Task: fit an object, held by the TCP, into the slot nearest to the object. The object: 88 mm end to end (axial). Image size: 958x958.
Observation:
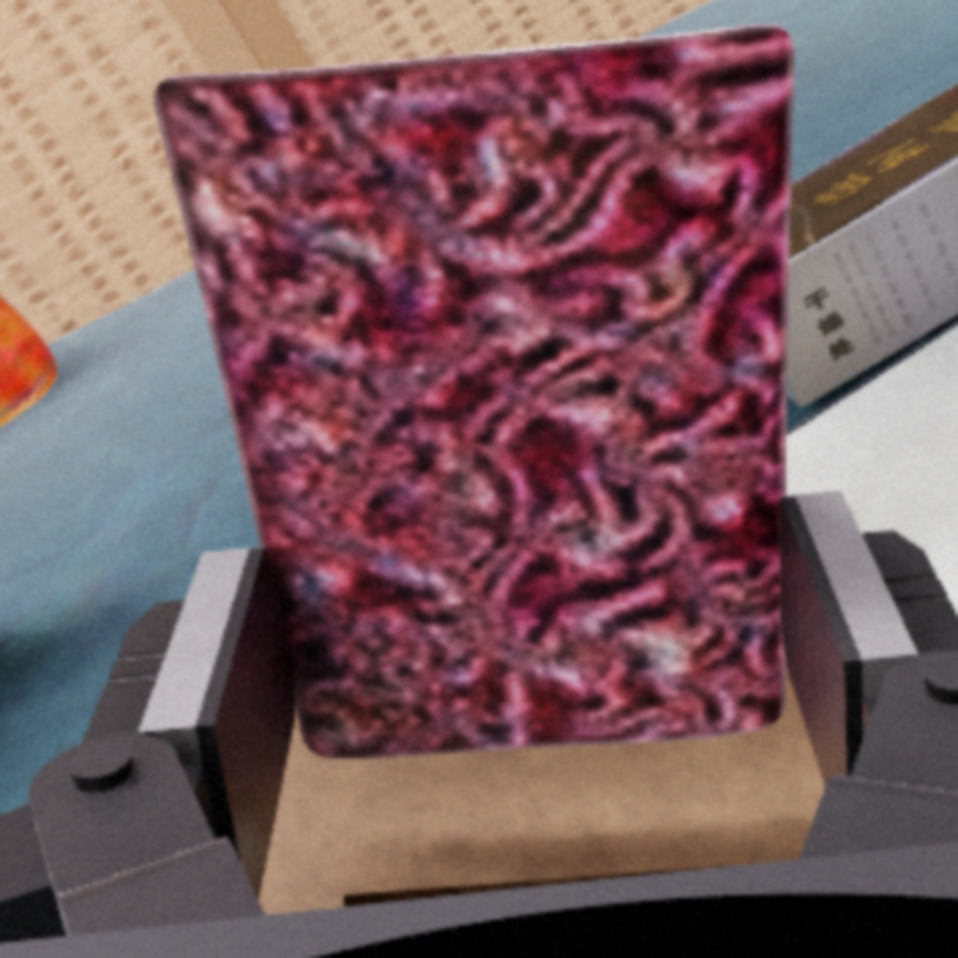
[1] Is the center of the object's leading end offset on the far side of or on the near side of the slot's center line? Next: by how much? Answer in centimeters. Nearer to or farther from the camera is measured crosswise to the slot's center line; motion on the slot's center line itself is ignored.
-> Far side, 1.42 cm
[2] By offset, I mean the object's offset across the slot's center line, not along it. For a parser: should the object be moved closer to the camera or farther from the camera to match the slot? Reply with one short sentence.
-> It should be moved closer to the camera.
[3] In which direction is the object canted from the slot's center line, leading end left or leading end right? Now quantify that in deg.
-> Right, 1°
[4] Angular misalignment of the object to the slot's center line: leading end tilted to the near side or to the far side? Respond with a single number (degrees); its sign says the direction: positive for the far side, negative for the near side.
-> +1
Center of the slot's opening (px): (606, 898)
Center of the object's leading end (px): (546, 744)
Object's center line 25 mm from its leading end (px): (529, 586)
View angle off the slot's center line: 38°
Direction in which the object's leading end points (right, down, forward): [0.06, 0.82, 0.58]
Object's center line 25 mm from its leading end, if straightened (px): (532, 584)
